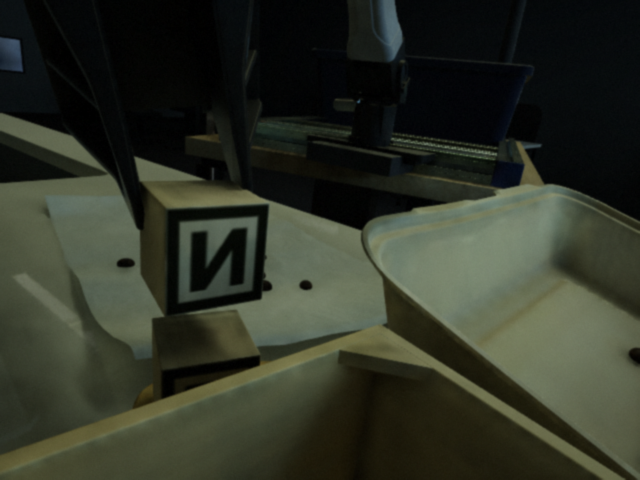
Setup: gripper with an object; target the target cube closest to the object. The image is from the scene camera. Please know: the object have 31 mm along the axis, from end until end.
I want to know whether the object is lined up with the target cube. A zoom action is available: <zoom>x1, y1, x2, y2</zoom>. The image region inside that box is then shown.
<zoom>50, 120, 370, 440</zoom>
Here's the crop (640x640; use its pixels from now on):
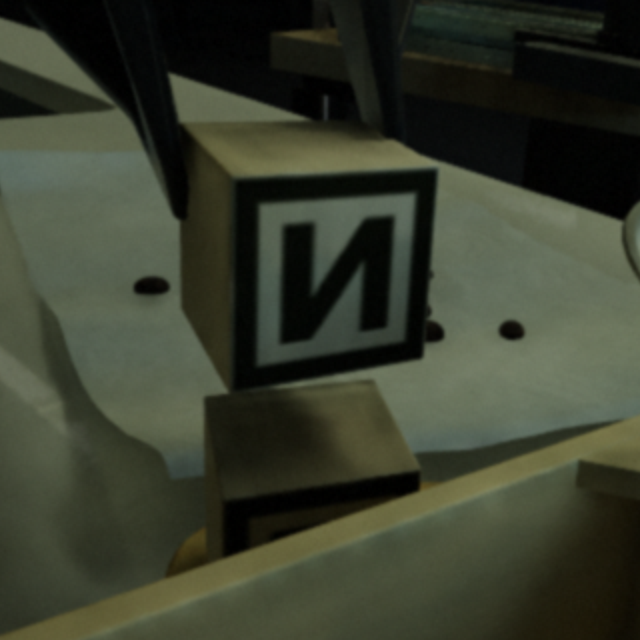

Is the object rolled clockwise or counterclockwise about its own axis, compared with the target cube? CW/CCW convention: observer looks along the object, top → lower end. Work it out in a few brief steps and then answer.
Across its lower end, its midline runs from (202, 349) to (385, 321)
Matched to the target cube, that would run from (200, 343) to (389, 326)
So it's rolled about 8° counterclockwise
=> counterclockwise

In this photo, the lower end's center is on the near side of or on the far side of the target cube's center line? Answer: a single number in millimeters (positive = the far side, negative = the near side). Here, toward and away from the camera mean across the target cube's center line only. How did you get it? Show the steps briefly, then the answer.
Lower end at (299, 334), target cube at (308, 429)
Gap along the axis ≈ 15.6 mm
Pushed straight on, it lands at (297, 421)
Its miss has a component of 7.9 px to the far side
Scale that way ≈ 3.33 px/mm
Offset = 7.9 / 3.33 = 2.4 mm
=> 2.4

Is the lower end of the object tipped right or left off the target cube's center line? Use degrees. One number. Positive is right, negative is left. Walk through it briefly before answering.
Lower end at (299, 334)
30 mm back along its center line: (303, 147)
If it were straight, that would be at (304, 147)
The difference has a component of 1.3 px left
At about 7.16 px/mm, that's 1.3 / 7.16 = 0.2 mm
Its top leans asin(0.2 / 30) = 0° that way
=> 0

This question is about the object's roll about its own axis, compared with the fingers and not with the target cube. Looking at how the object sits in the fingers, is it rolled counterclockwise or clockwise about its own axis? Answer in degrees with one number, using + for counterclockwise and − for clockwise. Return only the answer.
11

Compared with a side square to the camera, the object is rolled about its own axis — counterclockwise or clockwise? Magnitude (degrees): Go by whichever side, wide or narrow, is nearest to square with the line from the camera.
counterclockwise, 19 degrees
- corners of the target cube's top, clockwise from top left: (202, 395), (375, 376), (423, 466), (220, 498)
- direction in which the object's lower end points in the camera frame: [-0.11, 0.94, 0.33]
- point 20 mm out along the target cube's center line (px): (312, 315)
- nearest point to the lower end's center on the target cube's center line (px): (311, 341)
